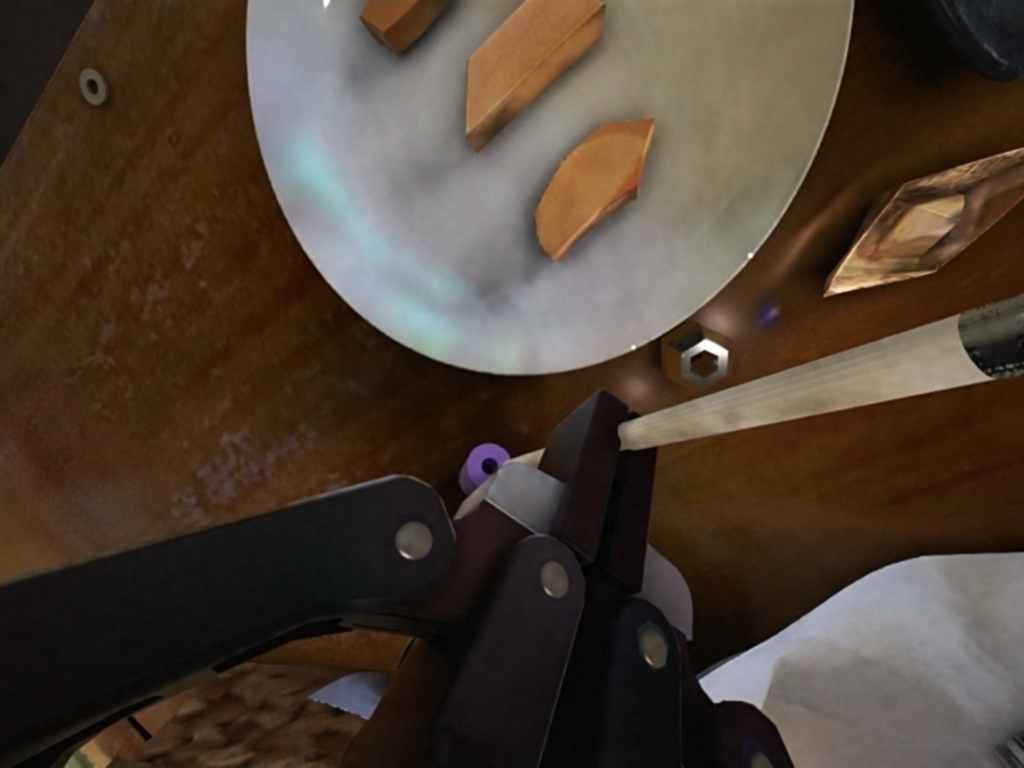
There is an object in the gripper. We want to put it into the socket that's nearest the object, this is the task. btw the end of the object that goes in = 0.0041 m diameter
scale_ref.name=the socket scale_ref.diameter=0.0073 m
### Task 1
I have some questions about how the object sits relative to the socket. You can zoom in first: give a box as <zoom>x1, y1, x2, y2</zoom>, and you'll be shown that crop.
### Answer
<zoom>440, 440, 540, 540</zoom>
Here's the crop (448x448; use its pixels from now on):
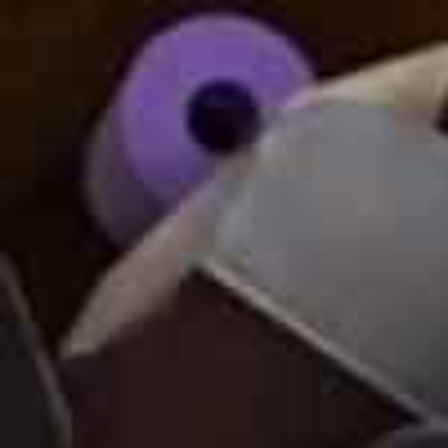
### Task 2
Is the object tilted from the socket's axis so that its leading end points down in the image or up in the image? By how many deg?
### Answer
up, 5°
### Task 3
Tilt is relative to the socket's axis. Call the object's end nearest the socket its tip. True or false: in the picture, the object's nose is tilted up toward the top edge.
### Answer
True
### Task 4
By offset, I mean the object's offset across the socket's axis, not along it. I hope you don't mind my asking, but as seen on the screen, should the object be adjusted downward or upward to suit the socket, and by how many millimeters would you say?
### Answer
Upward, 2.4 mm
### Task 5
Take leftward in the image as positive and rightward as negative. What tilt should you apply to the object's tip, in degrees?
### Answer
-6°
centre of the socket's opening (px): [222, 116]
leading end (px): [249, 139]
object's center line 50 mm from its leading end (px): [429, 93]
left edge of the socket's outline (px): [185, 115]
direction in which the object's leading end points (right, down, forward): [-0.30, 0.27, 0.92]
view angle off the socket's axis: 13°
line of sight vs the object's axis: 15°
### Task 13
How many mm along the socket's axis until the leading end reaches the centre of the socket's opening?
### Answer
Can't tell exactly from nearly end-on: roughly 0 to 8 mm. A side view would help.
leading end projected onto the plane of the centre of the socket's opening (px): [246, 141]
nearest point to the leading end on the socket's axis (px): [225, 113]
